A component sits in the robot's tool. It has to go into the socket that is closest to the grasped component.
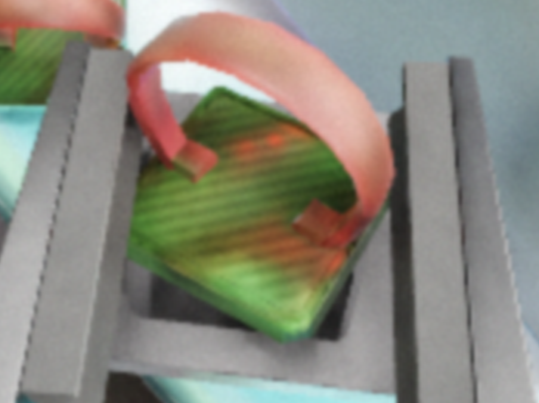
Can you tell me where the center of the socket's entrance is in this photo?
[248, 228]

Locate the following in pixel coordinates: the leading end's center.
[254, 219]

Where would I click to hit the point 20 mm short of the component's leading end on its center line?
[253, 160]

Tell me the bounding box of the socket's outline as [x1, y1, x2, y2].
[113, 123, 376, 344]

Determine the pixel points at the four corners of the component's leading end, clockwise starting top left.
[215, 110], [397, 194], [301, 355], [104, 246]

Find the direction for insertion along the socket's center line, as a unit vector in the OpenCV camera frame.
[0.02, 0.28, 0.96]

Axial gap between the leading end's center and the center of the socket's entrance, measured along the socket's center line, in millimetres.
Hard to tell at this size: roughly 0 to 12 mm. A closer look would settle it.

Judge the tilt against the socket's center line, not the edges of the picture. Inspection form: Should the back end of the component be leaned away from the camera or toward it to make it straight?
The back end should be leaned 16° toward the camera.

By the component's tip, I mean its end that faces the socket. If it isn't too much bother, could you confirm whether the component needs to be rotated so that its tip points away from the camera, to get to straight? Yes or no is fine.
Yes

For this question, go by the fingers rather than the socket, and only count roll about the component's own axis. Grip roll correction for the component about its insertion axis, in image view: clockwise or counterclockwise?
counterclockwise

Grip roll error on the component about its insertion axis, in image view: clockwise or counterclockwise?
clockwise

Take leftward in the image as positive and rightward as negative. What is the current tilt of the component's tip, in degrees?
2°

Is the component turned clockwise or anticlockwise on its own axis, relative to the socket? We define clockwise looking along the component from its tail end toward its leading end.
Clockwise

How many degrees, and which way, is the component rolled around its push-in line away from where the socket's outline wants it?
24° clockwise.
